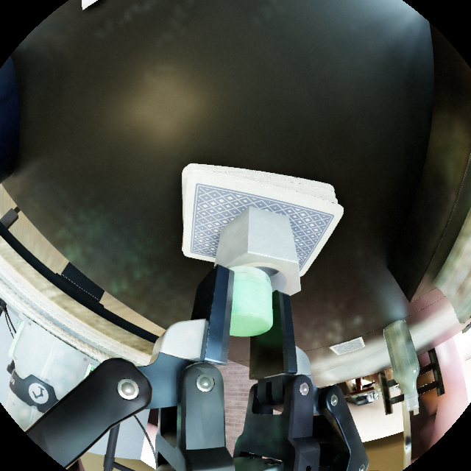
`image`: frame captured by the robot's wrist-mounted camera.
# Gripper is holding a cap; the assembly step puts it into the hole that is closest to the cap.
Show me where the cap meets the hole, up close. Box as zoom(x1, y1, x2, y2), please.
zoom(190, 210, 330, 350)
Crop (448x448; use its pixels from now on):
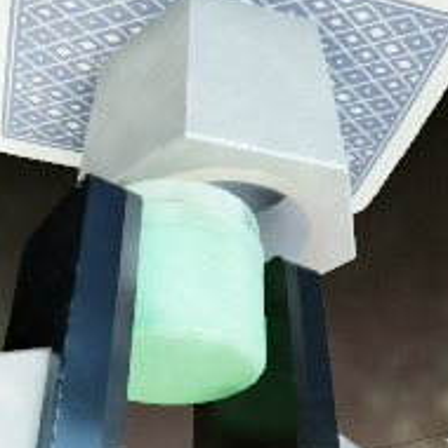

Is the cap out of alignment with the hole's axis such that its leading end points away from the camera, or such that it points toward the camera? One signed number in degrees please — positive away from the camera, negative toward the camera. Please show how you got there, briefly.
If it were straight, the cap would be seen about 54° from end-on
It's seen about 54° from end-on
Its tail end leans 54 - 54 = 0°
Final answer: 0

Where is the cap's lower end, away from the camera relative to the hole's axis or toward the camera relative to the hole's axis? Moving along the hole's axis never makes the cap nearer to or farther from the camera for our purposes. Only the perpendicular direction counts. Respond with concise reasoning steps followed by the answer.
Leading end at x=172, y=232, hole at x=222, y=237
Gap along the axis ≈ 1.4 mm
Pushed straight in, it lands at x=172, y=225
Its miss has a component of 11.3 px toward the camera
Scale that way ≈ 3.92 px/mm
Offset = 11.3 / 3.92 = 2.9 mm
Final answer: toward
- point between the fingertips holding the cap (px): x=172, y=256
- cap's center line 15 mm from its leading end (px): x=167, y=323
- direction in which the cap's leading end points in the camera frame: [0.06, -0.65, 0.76]
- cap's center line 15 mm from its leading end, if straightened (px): x=166, y=322
